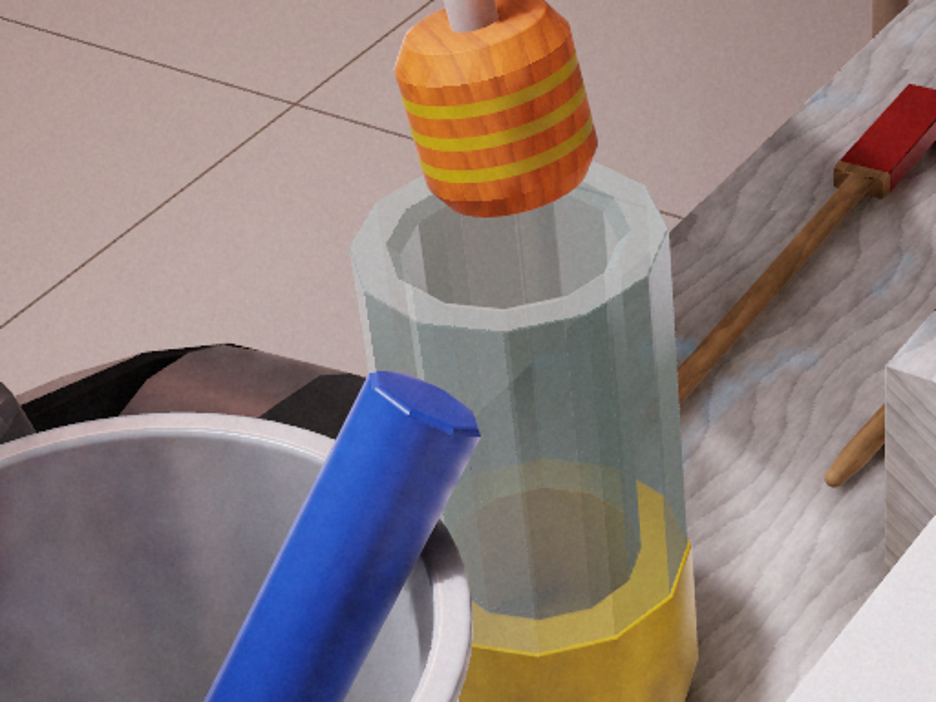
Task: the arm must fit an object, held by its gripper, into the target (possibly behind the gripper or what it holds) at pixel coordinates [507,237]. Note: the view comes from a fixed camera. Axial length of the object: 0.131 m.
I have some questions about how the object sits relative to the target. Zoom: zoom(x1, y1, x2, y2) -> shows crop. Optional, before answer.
zoom(300, 0, 810, 510)
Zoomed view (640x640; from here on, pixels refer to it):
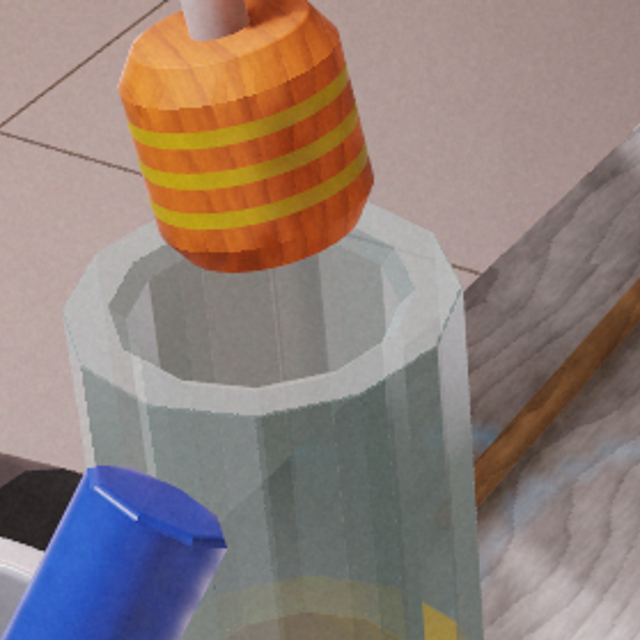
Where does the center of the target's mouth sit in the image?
[260, 297]
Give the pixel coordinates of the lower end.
[273, 232]
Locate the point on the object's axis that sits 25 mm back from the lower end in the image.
[221, 36]
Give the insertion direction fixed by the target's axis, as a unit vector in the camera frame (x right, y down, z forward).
[0.10, 0.80, 0.59]
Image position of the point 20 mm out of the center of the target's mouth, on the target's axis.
[245, 152]
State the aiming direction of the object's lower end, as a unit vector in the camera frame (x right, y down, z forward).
[0.25, 0.86, 0.45]
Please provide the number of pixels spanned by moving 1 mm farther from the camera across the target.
4.7
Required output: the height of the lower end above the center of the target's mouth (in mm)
6.4 mm
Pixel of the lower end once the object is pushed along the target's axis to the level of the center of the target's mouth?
[278, 277]
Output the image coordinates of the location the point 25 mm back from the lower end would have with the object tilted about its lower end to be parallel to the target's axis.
[254, 45]
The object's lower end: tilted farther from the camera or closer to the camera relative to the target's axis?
closer
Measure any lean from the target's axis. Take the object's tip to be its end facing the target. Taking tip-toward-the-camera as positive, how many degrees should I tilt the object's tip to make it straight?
-9 degrees
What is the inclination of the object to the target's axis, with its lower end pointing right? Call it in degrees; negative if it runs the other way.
8
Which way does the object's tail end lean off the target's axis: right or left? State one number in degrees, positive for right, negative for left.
-8
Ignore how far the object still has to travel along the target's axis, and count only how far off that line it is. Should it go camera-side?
Yes.
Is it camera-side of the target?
No.
